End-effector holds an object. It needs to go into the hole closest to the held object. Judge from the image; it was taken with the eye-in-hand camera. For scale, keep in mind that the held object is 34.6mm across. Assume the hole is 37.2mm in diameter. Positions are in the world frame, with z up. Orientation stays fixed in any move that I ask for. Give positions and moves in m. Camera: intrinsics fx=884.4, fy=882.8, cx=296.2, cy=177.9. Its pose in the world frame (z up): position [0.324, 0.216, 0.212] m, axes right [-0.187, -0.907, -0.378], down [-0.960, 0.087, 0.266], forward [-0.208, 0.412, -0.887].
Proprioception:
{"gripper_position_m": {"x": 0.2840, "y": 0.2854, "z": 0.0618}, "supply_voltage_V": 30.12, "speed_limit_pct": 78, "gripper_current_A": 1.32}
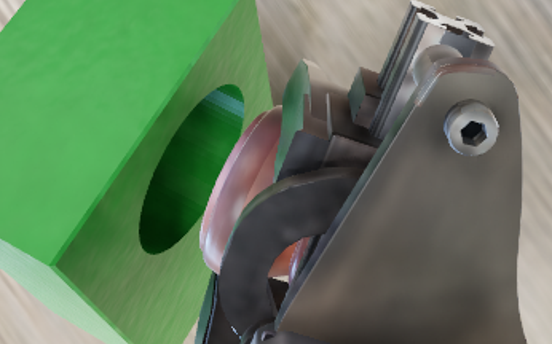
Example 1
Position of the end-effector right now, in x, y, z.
{"x": 0.2840, "y": 0.2854, "z": 0.0618}
